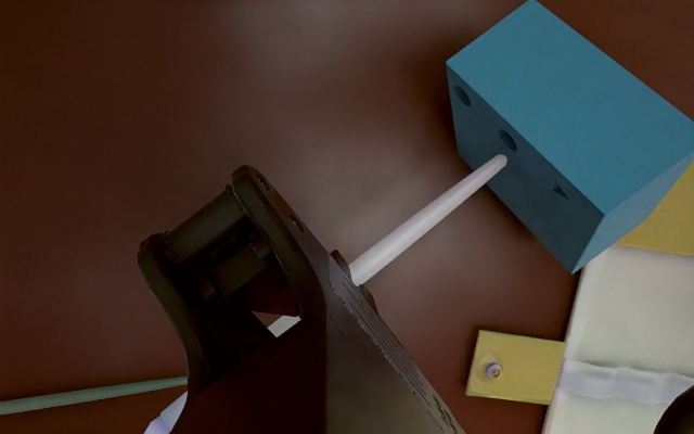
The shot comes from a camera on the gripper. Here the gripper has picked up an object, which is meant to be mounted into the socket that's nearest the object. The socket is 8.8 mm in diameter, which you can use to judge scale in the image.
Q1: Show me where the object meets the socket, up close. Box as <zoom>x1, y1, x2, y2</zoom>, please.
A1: <zoom>430, 130, 540, 240</zoom>
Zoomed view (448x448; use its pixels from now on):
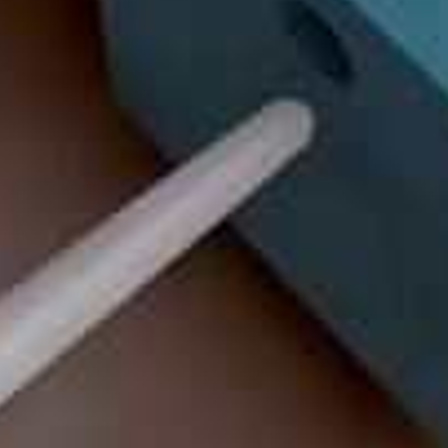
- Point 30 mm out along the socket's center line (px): (10, 267)
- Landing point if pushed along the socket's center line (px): (327, 94)
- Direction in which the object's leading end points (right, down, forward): [0.79, -0.61, 0.08]
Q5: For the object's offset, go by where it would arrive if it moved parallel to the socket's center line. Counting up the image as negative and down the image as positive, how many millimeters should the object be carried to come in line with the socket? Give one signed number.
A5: -4 mm
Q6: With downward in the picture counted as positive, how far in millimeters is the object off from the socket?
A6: +4 mm
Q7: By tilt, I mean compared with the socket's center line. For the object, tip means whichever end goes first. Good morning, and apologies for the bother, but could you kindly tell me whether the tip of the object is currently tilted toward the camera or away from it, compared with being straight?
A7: Away
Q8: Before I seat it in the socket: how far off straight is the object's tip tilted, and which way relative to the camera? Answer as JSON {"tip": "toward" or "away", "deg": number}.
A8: {"tip": "away", "deg": 4.9}
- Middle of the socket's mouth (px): (316, 41)
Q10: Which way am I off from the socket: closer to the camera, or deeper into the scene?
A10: Deeper into the scene.
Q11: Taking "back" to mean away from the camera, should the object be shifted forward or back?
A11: forward
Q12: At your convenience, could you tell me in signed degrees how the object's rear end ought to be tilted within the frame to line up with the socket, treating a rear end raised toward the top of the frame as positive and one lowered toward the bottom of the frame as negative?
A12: +1.5°
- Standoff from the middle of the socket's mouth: 2 mm
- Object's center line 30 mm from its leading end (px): (17, 335)
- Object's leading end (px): (303, 112)
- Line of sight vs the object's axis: 67.5°
